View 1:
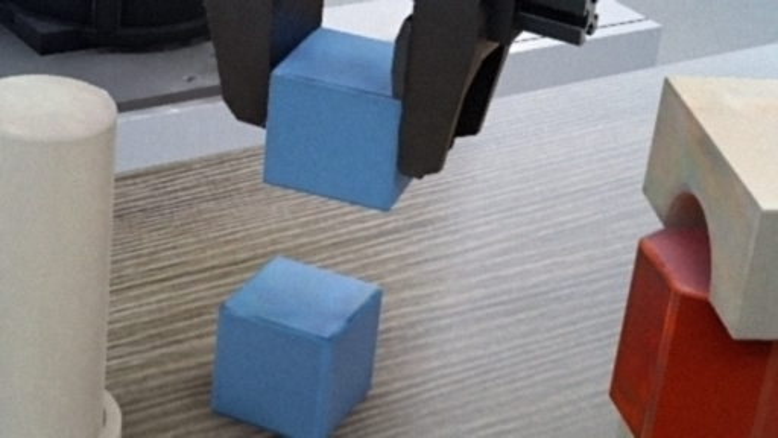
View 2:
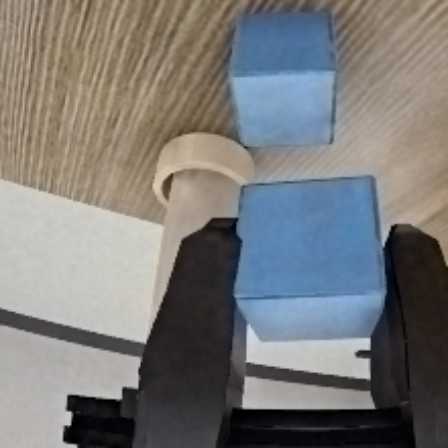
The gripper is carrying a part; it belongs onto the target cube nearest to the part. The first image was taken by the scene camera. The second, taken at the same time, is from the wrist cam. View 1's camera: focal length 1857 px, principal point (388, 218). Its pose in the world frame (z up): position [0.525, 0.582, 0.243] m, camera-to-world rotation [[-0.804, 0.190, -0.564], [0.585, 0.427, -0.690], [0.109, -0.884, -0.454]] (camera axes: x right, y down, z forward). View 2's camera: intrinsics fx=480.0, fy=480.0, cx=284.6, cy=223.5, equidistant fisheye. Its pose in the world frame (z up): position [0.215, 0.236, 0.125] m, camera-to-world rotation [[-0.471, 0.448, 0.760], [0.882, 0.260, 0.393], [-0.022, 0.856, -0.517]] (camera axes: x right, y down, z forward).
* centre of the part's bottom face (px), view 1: (346, 172)
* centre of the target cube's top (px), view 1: (302, 296)
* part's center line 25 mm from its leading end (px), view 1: (357, 69)
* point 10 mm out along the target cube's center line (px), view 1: (306, 258)
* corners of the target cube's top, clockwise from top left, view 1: (215, 306), (275, 252), (385, 286), (331, 343)
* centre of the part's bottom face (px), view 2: (312, 214)
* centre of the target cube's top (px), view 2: (285, 112)
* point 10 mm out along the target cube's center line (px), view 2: (284, 139)
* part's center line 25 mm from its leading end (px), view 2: (313, 313)
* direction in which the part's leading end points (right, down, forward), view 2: [0.02, -0.86, 0.51]
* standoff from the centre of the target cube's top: 34 mm
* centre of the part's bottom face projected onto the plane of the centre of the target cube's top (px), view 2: (311, 111)
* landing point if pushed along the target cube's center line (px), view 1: (331, 304)

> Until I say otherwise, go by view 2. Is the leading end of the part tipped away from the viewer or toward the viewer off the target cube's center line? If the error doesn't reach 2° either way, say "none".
none

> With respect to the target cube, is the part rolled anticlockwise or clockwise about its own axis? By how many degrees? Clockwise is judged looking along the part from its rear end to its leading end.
anticlockwise, 5°

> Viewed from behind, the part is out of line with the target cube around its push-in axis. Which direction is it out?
Counterclockwise

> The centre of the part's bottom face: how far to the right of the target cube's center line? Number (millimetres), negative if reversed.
7

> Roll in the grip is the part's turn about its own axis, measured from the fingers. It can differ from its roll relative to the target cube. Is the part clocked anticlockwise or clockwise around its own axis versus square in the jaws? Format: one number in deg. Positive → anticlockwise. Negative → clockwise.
7

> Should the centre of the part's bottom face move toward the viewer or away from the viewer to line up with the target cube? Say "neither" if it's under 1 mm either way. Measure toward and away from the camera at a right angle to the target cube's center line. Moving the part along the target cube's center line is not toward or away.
neither

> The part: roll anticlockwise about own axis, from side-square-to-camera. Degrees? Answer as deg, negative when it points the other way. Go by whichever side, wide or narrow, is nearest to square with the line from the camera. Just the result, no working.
5
